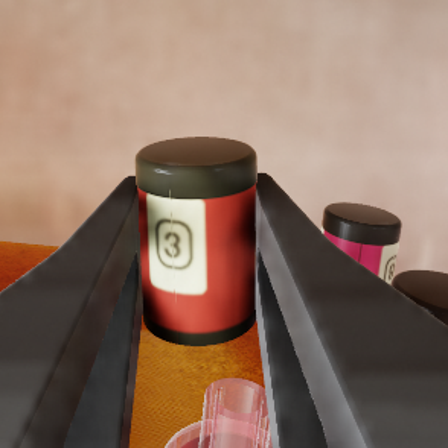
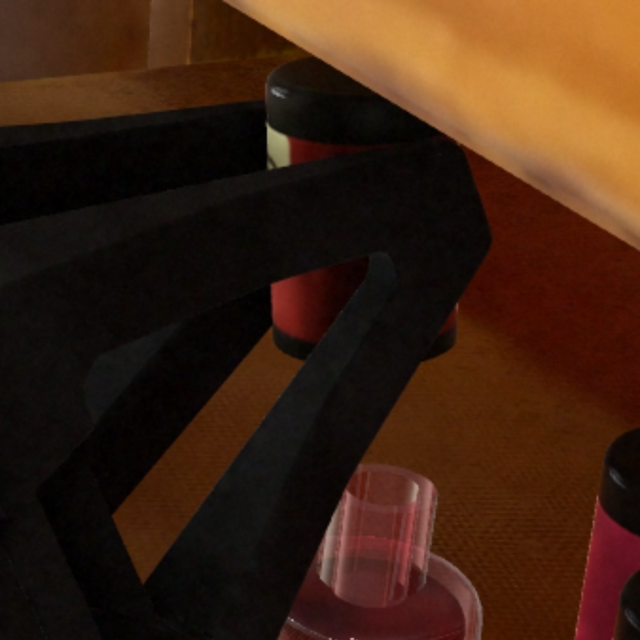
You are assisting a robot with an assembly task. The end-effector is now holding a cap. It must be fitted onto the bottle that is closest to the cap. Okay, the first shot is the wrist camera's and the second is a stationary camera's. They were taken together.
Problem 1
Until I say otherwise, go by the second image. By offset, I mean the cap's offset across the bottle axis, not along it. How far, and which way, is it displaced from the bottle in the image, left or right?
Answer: 4.3 mm left
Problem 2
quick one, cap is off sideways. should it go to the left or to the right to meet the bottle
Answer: to the right
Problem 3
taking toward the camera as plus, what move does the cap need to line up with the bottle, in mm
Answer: +8.1 mm
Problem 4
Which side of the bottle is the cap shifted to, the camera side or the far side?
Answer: The far side, 8.1 mm.
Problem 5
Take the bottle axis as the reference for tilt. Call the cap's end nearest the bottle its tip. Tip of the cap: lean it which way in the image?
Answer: Left
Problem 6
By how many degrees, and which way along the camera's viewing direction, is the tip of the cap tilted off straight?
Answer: 4° toward the camera
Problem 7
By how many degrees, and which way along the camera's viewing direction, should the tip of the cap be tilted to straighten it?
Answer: 4° away from the camera
